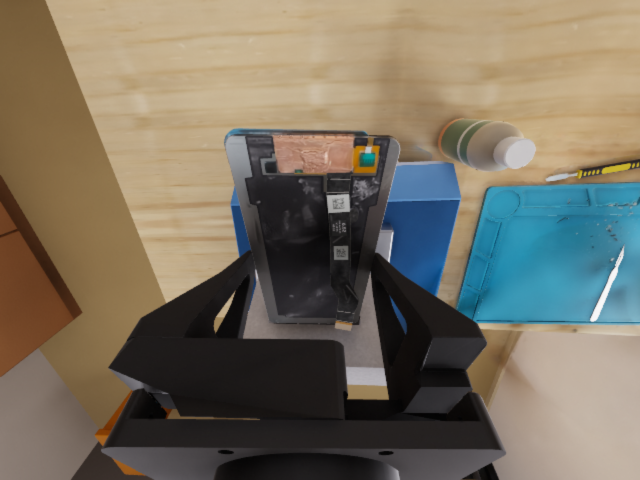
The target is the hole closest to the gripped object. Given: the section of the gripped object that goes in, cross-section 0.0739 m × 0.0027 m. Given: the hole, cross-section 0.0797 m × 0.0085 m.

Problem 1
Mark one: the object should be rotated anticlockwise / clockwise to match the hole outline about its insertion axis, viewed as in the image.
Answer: clockwise
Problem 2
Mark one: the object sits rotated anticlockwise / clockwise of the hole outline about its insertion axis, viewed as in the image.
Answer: anticlockwise
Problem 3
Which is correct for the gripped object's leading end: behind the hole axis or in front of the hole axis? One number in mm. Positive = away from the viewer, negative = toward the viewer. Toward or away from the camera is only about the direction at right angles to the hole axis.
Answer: -4.6
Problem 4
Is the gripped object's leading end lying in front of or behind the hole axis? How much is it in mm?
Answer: 4.6 mm in front
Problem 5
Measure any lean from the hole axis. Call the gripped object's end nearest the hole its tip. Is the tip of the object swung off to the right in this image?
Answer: No.
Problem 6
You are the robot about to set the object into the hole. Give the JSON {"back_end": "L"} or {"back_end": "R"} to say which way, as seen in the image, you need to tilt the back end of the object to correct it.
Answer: {"back_end": "L"}
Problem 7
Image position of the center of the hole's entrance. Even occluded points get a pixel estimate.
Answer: (313, 319)
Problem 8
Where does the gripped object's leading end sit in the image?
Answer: (313, 322)
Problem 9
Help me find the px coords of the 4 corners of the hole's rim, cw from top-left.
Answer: (269, 314), (360, 316), (360, 325), (267, 323)
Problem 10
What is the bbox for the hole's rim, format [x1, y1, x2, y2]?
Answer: [267, 314, 360, 325]
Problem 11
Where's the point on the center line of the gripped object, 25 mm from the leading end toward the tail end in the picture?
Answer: (313, 306)
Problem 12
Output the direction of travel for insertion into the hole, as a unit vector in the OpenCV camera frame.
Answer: [0.06, 0.71, 0.70]
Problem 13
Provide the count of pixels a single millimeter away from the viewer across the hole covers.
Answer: 1.1
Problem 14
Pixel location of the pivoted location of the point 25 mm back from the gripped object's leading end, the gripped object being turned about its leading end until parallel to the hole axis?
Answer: (310, 306)
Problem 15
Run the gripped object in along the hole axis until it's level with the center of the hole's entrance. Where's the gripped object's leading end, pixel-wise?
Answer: (313, 324)
